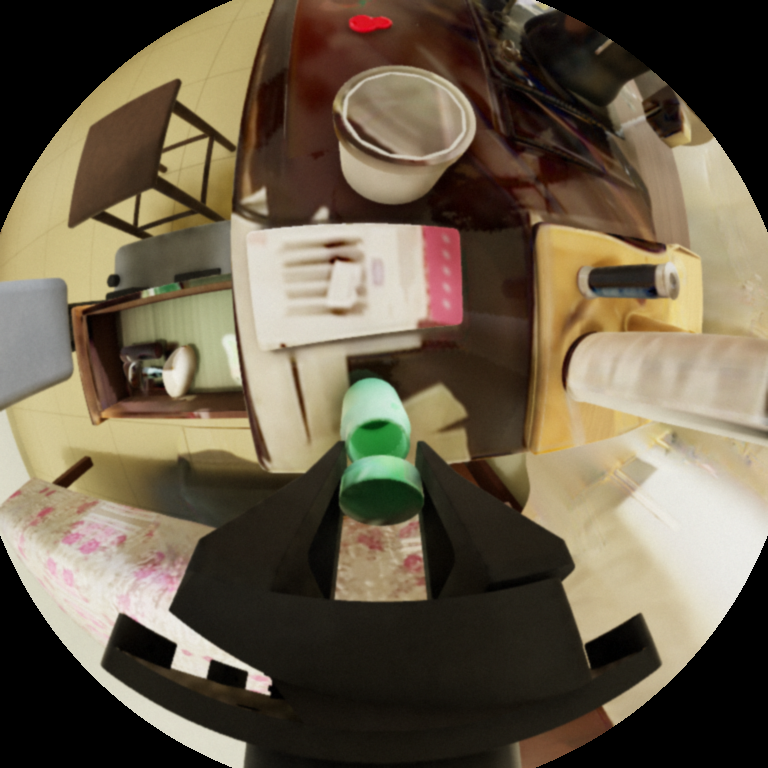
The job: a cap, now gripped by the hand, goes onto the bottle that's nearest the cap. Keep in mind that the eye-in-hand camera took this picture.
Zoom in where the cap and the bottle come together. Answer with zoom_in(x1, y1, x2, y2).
zoom_in(310, 400, 460, 550)
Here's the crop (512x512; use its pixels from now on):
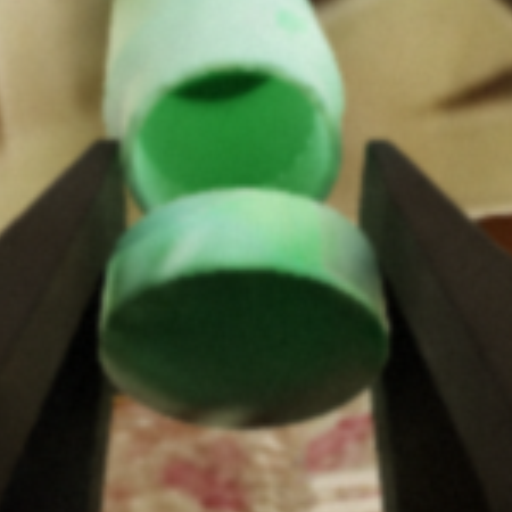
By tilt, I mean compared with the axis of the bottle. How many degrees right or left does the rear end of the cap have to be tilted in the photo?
6.8° right.
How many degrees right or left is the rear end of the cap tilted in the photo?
6.8° left.
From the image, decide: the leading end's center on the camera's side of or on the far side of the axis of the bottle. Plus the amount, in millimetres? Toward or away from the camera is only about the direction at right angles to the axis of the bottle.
Far side, 10.3 mm
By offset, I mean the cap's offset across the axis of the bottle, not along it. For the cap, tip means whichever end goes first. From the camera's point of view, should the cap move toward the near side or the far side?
Toward the near side.
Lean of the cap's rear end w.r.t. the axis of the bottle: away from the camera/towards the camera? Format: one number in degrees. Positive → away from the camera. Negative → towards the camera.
13.7
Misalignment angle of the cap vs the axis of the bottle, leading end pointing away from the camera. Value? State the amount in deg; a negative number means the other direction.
-13.7
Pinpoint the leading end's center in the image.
(243, 279)
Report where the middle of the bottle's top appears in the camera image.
(233, 161)
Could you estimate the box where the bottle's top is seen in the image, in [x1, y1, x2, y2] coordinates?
[120, 58, 343, 253]
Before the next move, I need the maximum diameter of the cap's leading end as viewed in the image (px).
270 px
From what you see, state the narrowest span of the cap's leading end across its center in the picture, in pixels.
169 px
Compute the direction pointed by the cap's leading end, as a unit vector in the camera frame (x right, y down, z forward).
[-0.01, -0.51, 0.86]
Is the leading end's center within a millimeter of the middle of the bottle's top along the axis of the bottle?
No
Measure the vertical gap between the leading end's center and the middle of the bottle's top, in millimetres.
8.3 mm
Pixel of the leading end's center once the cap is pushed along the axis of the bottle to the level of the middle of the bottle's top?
(236, 238)
